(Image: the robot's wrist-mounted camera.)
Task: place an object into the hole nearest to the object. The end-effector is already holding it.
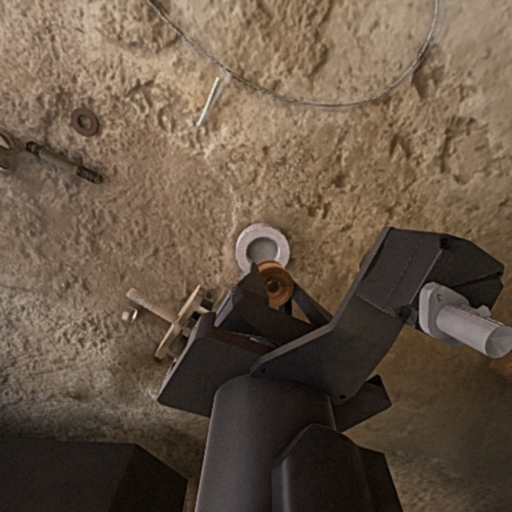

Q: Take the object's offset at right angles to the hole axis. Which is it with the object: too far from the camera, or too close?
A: Too far from the camera, 10.8 mm.
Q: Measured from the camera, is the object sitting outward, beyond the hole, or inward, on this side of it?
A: Outward
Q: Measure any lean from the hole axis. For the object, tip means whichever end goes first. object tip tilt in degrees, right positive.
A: -7
